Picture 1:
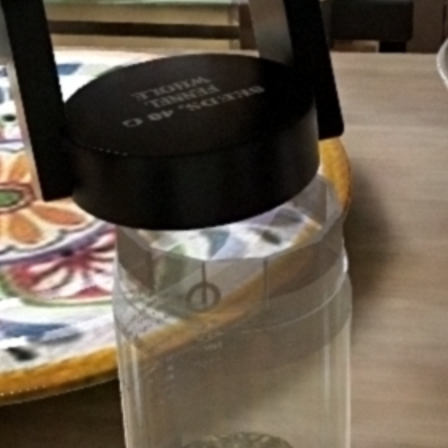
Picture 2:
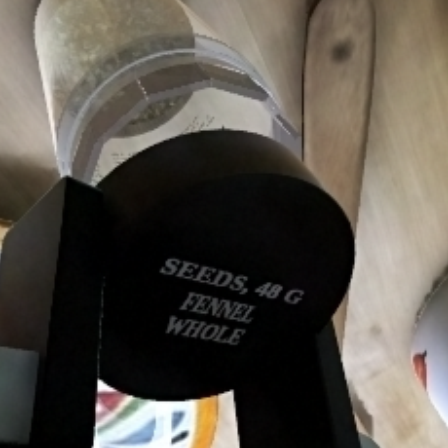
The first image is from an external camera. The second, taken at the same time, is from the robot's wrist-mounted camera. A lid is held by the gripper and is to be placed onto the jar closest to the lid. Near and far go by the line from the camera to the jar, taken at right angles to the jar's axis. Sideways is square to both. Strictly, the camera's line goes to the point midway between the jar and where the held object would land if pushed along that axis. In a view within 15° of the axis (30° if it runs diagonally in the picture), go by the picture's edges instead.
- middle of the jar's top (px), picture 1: (227, 202)
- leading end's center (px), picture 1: (192, 165)
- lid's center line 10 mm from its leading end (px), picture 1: (186, 116)
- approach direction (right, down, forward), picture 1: [0.05, 0.92, 0.39]
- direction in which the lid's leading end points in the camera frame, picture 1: [0.10, 0.92, 0.39]
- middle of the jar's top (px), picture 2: (196, 191)
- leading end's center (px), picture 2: (196, 248)
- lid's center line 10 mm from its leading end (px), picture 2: (216, 287)
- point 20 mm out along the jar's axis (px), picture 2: (236, 262)
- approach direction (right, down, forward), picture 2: [-0.26, -0.47, 0.84]
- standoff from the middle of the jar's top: 4.6 mm
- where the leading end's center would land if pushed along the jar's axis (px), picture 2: (188, 233)
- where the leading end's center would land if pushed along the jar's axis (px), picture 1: (193, 187)
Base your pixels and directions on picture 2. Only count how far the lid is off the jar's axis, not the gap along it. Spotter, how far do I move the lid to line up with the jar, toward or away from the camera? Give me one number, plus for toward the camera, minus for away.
+7.5 mm
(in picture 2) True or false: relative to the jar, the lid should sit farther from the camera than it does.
False
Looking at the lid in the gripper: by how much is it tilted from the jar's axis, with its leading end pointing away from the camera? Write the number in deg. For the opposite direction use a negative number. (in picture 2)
-3.0
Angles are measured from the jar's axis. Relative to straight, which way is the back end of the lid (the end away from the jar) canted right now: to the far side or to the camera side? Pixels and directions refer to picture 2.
Far side
